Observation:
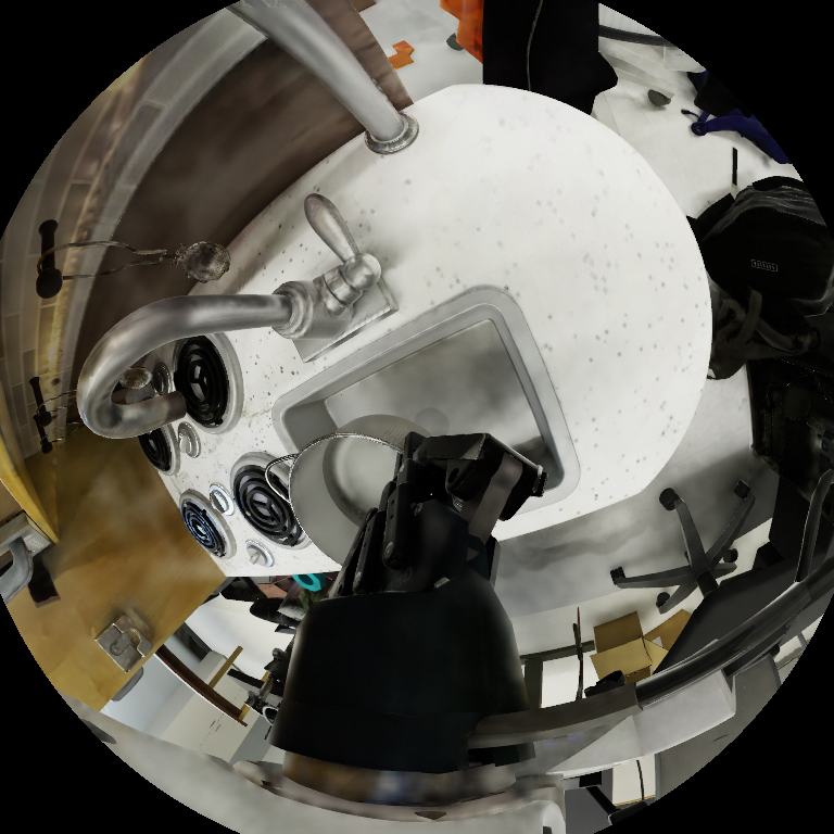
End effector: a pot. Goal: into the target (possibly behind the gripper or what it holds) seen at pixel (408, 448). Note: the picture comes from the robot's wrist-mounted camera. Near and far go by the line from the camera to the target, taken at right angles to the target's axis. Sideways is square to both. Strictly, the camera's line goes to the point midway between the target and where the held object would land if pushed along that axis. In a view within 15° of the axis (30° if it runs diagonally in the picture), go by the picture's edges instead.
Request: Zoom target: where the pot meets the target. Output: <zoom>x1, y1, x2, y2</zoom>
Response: <zoom>170, 140, 690, 660</zoom>
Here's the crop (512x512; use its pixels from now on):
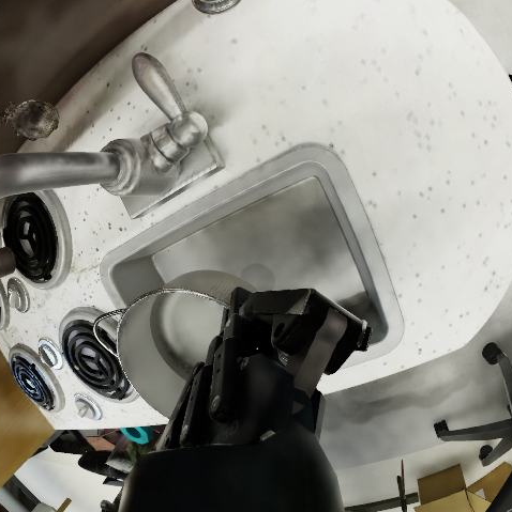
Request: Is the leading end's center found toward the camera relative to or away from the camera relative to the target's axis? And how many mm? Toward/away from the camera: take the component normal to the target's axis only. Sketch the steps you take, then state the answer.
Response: Leading end at x=218, y=330, target at x=235, y=303
Gap along the axis ≈ 8.9 mm
Pushed straight in, it lands at x=221, y=325
Its miss has a component of 26.6 px away from the camera
Scale that way ≈ 0.96 px/mm
Offset = 26.6 / 0.96 = 27.7 mm
Answer: away, 27.7 mm
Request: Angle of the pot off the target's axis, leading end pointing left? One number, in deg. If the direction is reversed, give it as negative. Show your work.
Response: Leading end at x=218, y=330
50 mm back along its center line: x=196, y=363
If it were straight, that would be at x=196, y=362
The difference has a component of 0.4 px right
At about 1.35 px/mm, that's 0.4 / 1.35 = 0.3 mm
Its tail end leans asin(0.3 / 50) = 0° that way
Answer: 0
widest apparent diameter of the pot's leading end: 119 px
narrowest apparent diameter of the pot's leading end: 96 px
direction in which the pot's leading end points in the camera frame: [0.25, -0.33, 0.91]
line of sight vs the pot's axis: 36°
